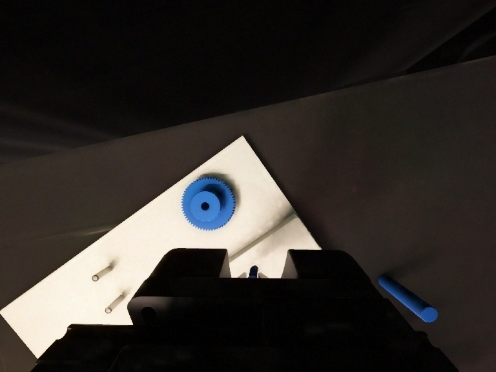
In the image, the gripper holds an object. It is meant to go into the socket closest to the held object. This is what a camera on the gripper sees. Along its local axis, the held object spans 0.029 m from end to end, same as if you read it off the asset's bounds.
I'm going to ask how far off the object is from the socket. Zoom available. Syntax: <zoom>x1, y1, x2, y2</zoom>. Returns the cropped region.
<zoom>220, 220, 320, 320</zoom>
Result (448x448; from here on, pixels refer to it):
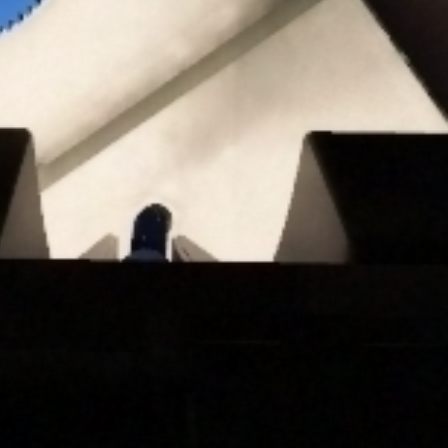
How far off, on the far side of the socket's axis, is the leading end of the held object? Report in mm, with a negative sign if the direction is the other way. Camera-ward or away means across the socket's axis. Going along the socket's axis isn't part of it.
-8
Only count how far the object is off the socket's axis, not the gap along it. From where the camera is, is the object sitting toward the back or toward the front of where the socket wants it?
front
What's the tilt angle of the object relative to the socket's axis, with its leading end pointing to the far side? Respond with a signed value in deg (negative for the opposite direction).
+4
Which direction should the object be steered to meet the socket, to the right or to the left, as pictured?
It should be steered to the right.
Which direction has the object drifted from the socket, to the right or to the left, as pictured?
It has drifted to the left.
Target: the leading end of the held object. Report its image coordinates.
[150, 224]
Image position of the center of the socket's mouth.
[155, 221]
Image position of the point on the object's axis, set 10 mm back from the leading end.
[148, 249]
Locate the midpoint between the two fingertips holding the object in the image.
[142, 253]
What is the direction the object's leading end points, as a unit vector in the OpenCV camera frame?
[0.08, 0.00, 1.00]
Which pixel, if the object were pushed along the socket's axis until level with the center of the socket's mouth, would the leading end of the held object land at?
[149, 191]
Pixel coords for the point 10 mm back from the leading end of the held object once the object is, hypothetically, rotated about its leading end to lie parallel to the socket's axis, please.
[151, 252]
